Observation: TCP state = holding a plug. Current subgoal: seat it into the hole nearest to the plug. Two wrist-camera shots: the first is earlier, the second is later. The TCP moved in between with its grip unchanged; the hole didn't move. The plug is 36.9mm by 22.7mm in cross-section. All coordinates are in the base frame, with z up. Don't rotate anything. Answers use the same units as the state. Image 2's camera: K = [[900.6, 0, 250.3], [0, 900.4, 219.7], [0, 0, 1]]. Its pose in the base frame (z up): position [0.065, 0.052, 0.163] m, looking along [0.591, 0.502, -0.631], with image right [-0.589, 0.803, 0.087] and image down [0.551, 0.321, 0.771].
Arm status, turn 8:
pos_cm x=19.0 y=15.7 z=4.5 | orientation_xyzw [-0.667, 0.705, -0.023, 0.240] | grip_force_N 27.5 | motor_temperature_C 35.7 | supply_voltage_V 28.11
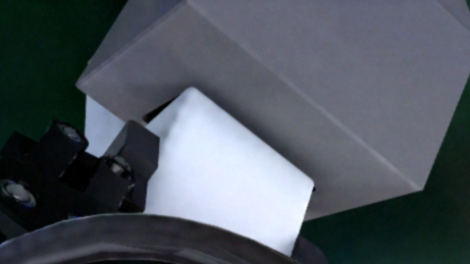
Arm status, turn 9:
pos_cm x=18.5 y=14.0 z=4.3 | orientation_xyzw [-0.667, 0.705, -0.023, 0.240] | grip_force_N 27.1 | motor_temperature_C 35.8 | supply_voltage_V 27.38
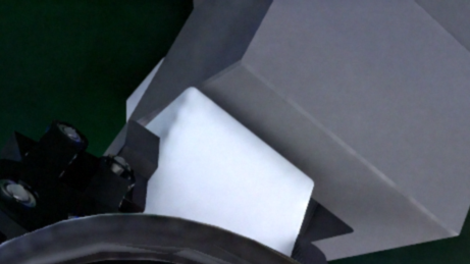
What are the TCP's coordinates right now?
x=18.5 y=14.0 z=4.3
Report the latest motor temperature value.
35.8 C
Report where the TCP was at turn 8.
x=19.0 y=15.7 z=4.5
